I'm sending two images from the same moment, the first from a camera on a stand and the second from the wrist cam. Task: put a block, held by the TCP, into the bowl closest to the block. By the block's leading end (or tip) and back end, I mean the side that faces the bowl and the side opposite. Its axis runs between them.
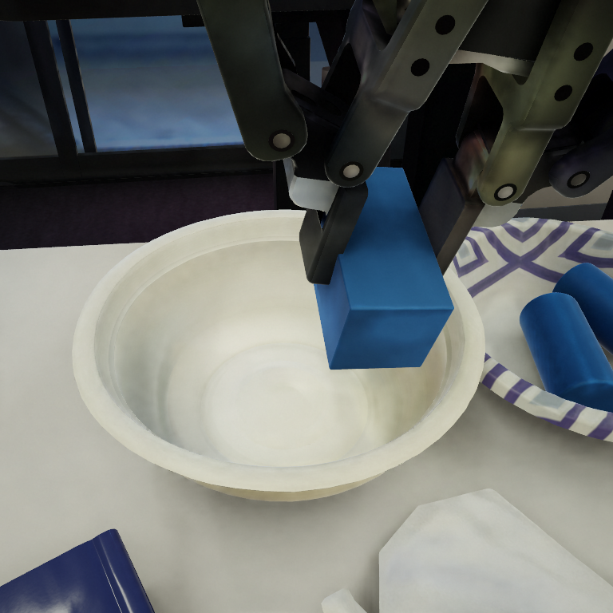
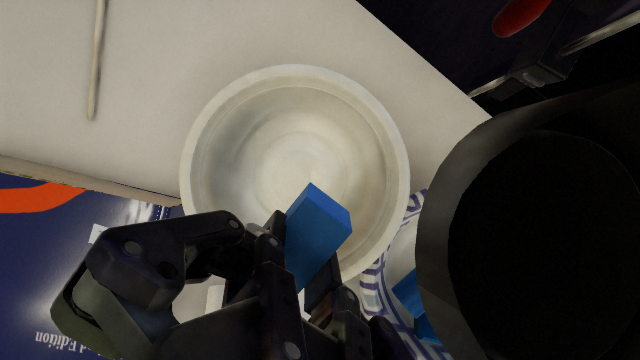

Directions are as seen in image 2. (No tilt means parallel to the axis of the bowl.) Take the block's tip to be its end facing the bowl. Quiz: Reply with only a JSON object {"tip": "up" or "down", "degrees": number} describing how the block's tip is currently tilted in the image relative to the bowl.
{"tip": "up", "degrees": 13}

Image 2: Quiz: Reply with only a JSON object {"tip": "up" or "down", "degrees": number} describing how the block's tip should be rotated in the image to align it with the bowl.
{"tip": "down", "degrees": 13}

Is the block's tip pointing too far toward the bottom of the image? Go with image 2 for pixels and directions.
No

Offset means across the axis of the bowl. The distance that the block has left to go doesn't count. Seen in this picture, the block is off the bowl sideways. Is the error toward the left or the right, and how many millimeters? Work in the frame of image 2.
Toward the right, 4.2 mm

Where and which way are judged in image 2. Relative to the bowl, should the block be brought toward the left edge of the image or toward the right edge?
It should be brought toward the left edge.

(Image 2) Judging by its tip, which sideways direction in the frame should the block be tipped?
Left

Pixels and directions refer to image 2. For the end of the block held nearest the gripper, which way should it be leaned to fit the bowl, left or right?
right

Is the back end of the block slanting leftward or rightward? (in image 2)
It slants leftward.

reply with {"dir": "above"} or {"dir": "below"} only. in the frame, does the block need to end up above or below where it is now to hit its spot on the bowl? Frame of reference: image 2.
{"dir": "above"}

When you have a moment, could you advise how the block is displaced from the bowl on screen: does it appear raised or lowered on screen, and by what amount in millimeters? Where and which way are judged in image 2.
Lowered, 32.1 mm
